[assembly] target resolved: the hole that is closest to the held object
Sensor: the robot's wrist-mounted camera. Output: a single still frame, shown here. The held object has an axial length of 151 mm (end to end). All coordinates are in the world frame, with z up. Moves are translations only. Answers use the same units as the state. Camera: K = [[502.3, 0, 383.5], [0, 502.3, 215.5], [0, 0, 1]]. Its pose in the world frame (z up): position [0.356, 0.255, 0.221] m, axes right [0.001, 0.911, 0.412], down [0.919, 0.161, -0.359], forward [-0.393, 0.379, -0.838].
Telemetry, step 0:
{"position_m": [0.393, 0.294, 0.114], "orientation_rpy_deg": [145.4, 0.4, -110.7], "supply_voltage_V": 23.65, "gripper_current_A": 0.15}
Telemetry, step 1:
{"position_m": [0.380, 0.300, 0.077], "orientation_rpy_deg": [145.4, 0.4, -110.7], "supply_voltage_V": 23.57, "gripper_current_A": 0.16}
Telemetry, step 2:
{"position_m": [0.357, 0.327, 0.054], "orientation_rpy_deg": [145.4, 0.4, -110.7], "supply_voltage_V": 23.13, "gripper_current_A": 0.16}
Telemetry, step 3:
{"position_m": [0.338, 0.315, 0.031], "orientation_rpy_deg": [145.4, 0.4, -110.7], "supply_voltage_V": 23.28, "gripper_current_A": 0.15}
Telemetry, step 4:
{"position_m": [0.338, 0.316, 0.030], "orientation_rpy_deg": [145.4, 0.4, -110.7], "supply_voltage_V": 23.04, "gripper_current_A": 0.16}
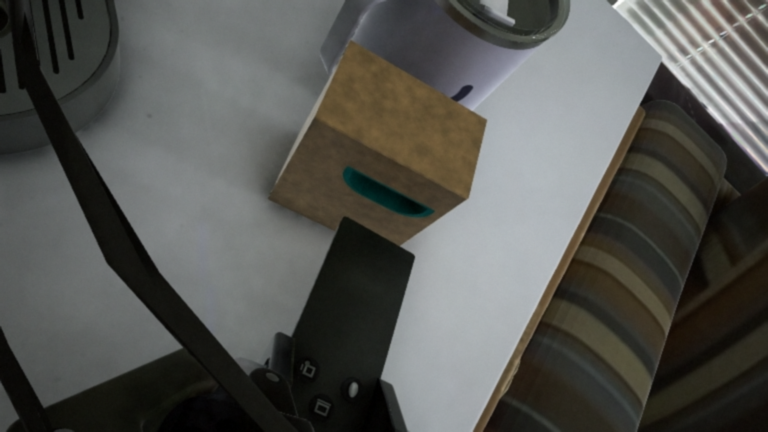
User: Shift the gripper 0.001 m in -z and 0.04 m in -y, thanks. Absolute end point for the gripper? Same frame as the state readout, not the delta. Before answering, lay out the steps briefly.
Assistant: Now at [0.338, 0.316, 0.030]
Move by [0.000, -0.040, -0.001]
x: 0.338 + 0.000 = 0.338
y: 0.316 - 0.040 = 0.276
z: 0.030 - 0.001 = 0.029
Answer: [0.338, 0.276, 0.029]

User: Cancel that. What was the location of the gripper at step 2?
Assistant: [0.357, 0.327, 0.054]

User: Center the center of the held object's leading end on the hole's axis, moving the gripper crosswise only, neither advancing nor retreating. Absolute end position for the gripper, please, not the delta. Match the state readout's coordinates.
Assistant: [0.336, 0.311, 0.040]
